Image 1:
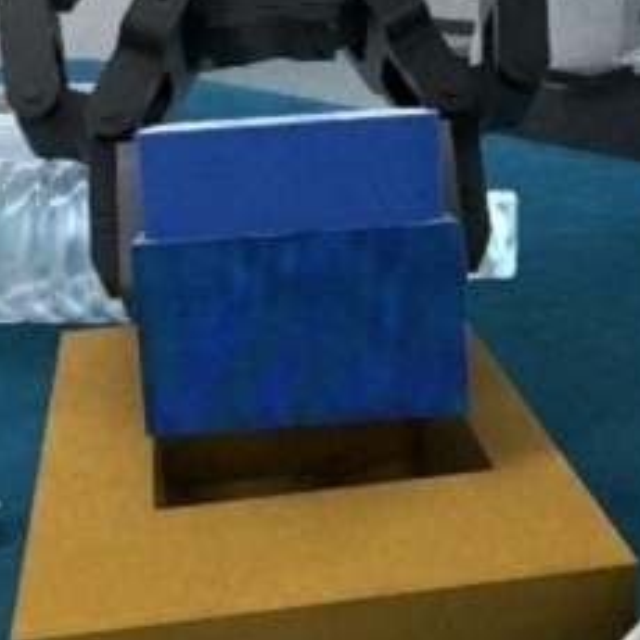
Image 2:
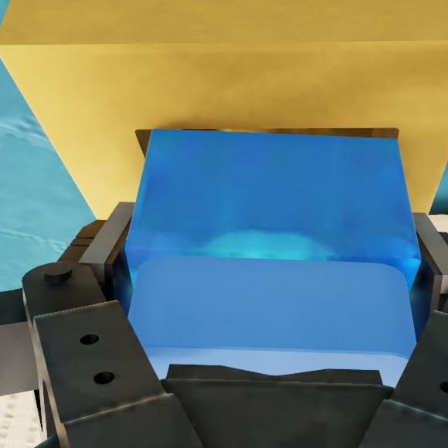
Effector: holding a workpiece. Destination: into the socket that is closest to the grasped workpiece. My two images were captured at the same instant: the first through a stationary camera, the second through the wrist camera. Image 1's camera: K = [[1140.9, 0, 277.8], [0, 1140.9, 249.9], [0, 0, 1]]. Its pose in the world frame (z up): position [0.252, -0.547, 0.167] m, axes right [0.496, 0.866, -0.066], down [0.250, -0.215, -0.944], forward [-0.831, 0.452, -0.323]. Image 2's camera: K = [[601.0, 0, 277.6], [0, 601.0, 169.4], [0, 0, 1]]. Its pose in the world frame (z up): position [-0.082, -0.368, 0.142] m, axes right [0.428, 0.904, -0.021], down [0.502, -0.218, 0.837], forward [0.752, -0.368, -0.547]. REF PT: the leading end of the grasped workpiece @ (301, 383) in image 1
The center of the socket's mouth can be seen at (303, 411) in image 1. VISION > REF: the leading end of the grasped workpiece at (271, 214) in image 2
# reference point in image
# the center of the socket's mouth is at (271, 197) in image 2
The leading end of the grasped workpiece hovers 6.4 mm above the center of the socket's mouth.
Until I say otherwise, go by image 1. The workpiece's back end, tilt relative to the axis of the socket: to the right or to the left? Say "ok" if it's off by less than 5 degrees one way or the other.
ok
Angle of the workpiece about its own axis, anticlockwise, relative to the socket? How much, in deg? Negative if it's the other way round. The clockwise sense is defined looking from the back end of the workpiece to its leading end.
-4.6
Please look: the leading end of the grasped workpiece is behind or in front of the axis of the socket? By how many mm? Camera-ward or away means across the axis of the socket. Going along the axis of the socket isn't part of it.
1.0 mm behind
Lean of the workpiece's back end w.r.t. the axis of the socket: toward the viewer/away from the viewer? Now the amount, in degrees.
11.0 degrees away
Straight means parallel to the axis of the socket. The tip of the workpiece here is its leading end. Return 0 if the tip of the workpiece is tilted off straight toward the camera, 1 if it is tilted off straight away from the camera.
0
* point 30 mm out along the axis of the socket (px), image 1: (295, 284)
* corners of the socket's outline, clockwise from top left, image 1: (150, 365), (417, 337), (495, 470), (153, 510)
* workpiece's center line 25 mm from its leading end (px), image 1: (293, 271)
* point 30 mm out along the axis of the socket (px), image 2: (268, 293)
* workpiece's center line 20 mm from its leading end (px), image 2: (269, 272)
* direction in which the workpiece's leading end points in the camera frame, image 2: [0.01, -0.72, 0.70]
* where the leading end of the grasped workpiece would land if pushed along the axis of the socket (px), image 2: (271, 195)
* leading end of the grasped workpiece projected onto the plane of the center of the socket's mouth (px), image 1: (303, 409)
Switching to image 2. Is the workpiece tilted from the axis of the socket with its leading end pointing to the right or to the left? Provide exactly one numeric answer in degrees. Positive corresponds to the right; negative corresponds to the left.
-0.3
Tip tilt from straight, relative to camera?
11.0° away from the camera.
